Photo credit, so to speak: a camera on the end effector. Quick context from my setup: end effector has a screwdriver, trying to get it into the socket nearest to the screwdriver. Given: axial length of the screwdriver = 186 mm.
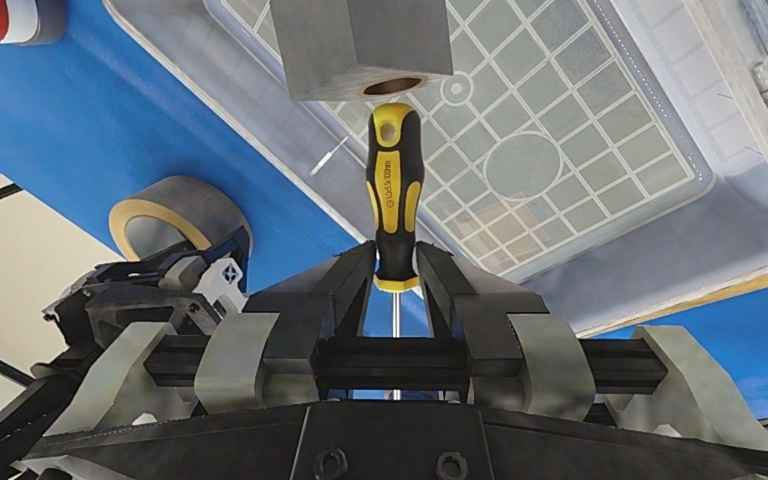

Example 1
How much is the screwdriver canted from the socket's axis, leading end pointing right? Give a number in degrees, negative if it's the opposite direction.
+9

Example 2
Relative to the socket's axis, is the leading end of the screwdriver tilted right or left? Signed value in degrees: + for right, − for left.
+9
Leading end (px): [394, 103]
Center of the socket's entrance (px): [392, 86]
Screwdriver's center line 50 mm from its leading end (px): [395, 213]
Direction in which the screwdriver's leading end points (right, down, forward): [-0.01, -0.98, -0.21]
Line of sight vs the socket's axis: 78°
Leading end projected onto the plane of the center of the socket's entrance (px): [391, 86]
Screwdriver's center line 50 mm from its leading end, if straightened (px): [411, 212]
